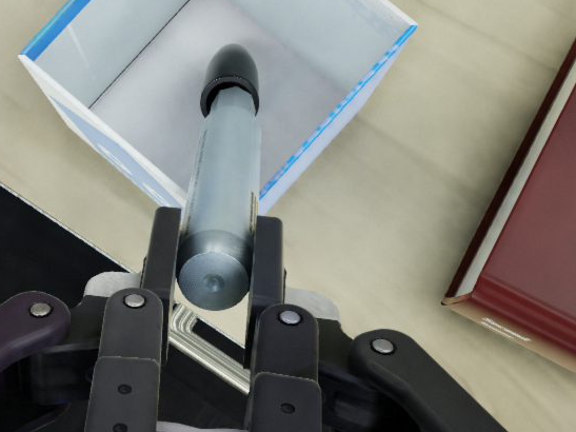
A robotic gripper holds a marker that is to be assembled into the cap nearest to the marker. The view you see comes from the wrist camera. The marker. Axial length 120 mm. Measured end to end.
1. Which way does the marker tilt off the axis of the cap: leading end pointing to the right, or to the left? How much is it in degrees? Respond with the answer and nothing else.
1 degree right
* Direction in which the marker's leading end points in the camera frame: [0.11, -0.52, 0.85]
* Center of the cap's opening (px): (229, 104)
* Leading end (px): (233, 107)
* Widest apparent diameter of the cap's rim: 48 px
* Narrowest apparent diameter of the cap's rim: 45 px
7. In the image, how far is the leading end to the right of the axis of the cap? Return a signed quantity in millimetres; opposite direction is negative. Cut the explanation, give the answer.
1.5
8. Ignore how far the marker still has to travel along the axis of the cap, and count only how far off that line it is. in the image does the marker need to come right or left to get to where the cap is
left
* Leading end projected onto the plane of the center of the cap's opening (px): (233, 104)
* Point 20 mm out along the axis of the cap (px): (227, 126)
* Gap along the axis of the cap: 2.5 mm
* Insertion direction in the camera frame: [0.09, -0.53, 0.84]
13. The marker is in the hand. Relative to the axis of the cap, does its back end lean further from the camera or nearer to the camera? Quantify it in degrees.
1 degree nearer
